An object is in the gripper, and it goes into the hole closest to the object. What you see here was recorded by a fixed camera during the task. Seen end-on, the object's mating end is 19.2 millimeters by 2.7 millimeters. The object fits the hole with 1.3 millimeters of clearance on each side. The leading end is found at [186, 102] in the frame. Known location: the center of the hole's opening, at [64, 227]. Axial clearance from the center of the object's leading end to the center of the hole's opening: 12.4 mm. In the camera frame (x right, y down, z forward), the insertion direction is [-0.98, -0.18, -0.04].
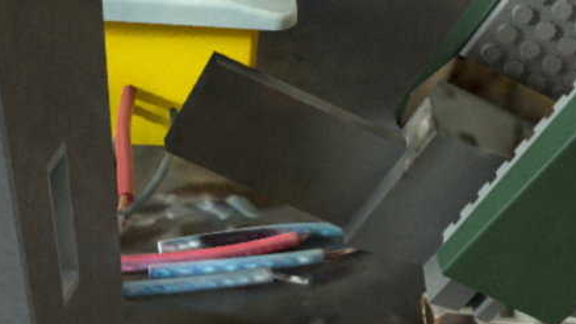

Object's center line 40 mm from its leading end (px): [426, 200]
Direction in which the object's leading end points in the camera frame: [-0.83, -0.31, -0.46]
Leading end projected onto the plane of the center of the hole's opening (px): [99, 85]
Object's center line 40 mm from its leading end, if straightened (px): [464, 155]
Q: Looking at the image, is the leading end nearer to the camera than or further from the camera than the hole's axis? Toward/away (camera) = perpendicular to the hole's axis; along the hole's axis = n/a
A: Further
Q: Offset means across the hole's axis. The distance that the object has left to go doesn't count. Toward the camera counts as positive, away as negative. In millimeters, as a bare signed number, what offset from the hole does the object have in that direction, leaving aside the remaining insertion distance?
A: -4.5
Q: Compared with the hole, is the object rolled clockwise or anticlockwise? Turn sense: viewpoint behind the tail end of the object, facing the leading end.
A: Anticlockwise
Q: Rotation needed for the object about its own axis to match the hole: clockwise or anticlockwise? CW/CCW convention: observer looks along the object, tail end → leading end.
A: Clockwise
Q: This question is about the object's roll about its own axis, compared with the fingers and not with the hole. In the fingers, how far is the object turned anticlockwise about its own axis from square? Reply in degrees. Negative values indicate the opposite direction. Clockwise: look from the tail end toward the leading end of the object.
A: 11
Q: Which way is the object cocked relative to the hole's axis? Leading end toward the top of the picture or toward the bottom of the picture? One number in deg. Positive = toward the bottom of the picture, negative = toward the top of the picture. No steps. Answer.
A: -10
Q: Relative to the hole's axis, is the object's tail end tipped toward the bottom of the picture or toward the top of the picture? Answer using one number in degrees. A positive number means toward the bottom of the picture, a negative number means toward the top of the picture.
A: 10
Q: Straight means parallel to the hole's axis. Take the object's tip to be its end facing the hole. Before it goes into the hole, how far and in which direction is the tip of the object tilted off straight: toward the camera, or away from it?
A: 25° toward the camera
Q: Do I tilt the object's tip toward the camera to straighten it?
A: No.
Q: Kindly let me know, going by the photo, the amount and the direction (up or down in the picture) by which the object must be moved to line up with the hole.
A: Down, 20.3 mm
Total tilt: 27°
